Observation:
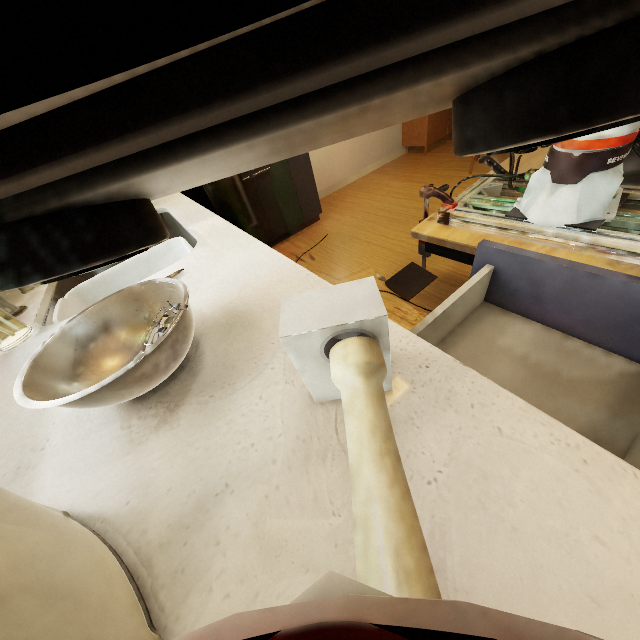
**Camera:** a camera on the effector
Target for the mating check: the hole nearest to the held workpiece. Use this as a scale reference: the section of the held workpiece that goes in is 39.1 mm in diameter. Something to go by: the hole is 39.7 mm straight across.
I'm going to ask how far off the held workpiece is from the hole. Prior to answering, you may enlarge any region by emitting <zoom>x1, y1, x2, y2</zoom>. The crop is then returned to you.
<zoom>210, 250, 600, 640</zoom>
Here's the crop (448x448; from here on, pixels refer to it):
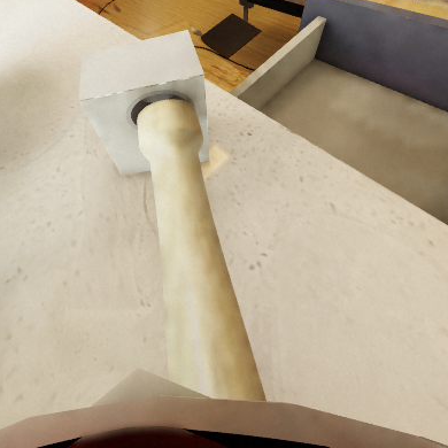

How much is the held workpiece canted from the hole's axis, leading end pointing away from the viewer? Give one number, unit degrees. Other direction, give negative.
-4

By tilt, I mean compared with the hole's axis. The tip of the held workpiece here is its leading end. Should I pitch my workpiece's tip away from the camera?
Yes.

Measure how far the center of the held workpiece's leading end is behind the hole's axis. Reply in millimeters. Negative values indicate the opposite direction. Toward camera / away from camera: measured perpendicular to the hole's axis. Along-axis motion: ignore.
-2.1
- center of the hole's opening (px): (160, 113)
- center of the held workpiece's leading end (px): (166, 115)
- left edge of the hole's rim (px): (131, 118)
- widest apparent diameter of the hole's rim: 59 px
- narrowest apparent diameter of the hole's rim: 36 px
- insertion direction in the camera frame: [-0.05, -0.70, 0.71]
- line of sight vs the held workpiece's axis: 58°
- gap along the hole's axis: 3.7 mm
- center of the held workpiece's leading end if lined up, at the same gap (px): (161, 118)
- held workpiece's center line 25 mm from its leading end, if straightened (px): (173, 148)
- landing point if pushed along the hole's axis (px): (165, 110)
